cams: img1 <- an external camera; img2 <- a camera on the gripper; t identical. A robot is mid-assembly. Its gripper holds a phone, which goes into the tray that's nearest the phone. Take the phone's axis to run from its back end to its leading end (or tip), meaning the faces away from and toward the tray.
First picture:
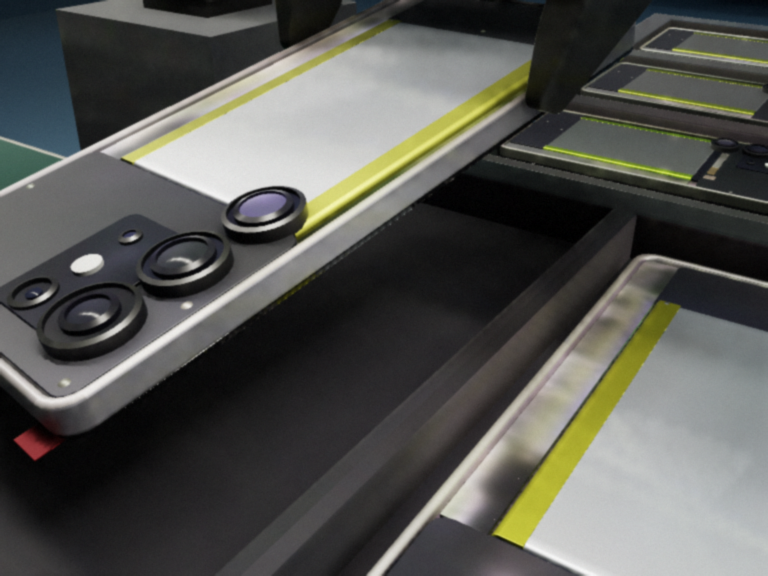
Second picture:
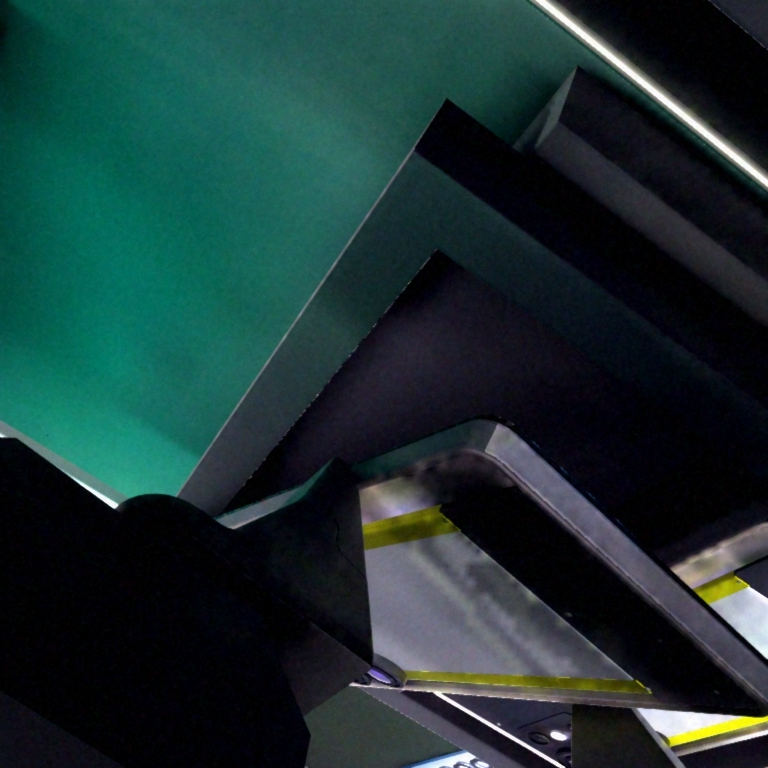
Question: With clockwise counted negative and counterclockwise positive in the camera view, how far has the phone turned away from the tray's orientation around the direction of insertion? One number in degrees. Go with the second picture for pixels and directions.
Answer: -10°
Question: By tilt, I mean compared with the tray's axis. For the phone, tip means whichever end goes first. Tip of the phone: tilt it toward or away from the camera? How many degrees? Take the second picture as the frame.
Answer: Away, 10°
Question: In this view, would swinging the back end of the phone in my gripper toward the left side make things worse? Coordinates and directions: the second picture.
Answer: Yes
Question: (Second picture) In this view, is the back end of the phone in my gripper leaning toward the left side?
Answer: Yes
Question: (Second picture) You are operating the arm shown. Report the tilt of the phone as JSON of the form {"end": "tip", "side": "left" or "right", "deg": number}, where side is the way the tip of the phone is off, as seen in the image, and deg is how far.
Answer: {"end": "tip", "side": "right", "deg": 7}
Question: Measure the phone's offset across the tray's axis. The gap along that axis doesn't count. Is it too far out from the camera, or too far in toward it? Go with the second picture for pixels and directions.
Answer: Too far in toward the camera, 14.6 mm.
